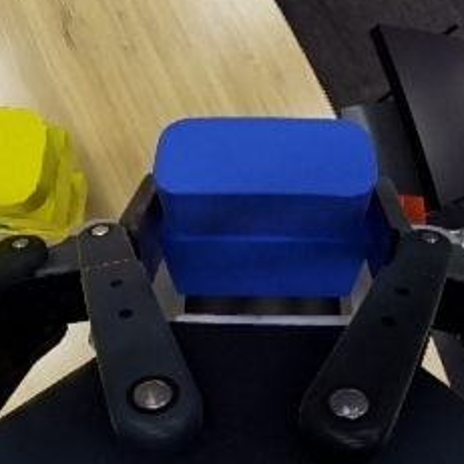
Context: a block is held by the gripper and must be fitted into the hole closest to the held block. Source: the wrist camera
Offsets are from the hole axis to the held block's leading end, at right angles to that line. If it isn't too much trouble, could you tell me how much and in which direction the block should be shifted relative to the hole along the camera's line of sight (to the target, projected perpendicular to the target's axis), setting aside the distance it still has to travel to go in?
3.6 mm toward the camera

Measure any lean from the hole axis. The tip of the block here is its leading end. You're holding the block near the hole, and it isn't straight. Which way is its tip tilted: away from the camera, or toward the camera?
away

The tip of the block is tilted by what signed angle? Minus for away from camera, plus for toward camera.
-3.4°

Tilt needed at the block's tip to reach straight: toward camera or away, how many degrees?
Toward, 3.4°
